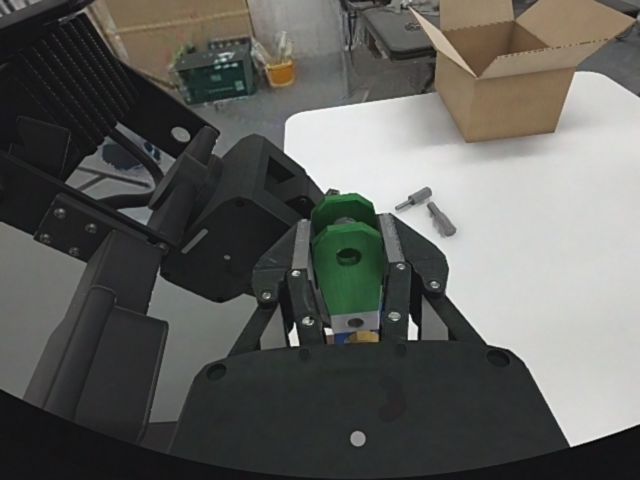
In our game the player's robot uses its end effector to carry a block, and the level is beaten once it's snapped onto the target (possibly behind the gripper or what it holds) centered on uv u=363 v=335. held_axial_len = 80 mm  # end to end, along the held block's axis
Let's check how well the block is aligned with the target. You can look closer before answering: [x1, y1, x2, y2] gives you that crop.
[300, 260, 410, 370]
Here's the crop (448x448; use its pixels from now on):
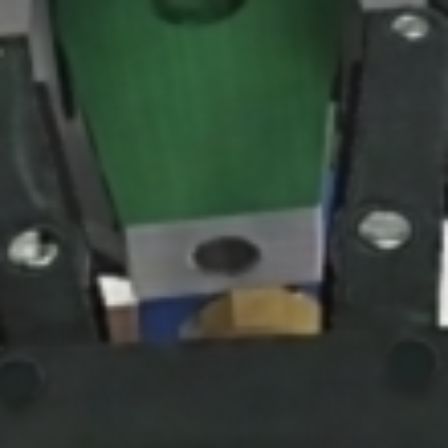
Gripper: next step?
Move the block 4 mm right and 3 mm away from the camera. Then guide it straight on.
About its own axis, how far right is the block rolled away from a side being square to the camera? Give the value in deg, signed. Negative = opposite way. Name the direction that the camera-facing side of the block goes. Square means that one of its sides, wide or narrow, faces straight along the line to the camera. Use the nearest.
1
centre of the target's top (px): [257, 307]
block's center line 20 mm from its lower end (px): [211, 147]
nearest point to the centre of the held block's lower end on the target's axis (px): [247, 209]
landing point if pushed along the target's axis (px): [232, 329]
